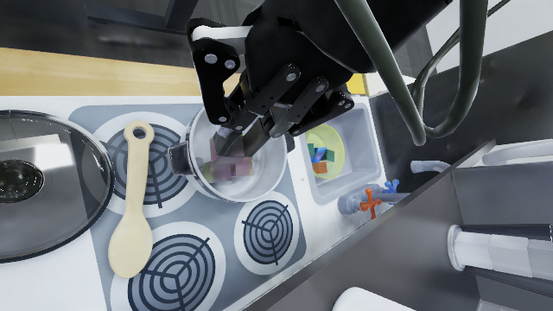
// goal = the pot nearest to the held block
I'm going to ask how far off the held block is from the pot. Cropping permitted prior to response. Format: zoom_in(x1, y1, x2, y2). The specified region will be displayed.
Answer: zoom_in(40, 0, 310, 270)
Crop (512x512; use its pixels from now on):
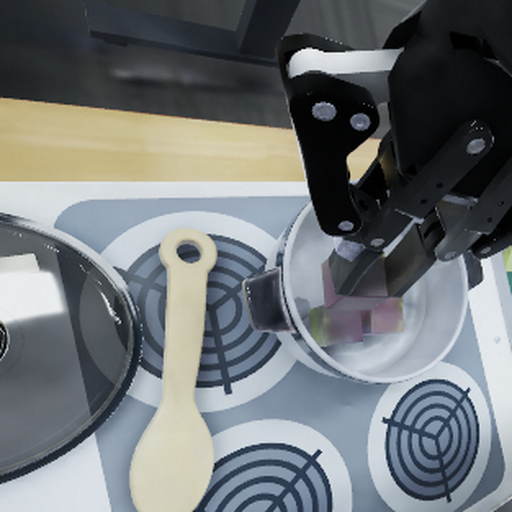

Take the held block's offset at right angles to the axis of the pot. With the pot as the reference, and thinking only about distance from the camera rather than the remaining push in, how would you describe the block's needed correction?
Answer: Further from the camera

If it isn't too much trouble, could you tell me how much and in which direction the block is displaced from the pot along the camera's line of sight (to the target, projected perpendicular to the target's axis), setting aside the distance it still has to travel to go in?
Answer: 32.3 mm toward the camera
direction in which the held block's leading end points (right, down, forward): [-0.59, 0.28, 0.76]
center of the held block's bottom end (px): x=345, y=287
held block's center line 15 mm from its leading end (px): x=357, y=279
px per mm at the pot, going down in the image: 1.7
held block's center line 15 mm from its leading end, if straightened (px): x=357, y=283
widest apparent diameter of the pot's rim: 199 px
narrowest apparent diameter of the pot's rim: 170 px
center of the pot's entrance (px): x=390, y=278
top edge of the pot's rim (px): x=355, y=183

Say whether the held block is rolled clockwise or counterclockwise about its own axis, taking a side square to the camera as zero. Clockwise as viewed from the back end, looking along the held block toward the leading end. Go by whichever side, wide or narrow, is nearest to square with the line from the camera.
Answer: clockwise

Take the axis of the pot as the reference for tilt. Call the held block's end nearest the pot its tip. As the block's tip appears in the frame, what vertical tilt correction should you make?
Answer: Tip tilted up

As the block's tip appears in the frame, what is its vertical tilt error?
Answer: Tip tilted down
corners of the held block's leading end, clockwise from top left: x=320, y=264, x=364, y=267, x=368, y=310, x=324, y=309
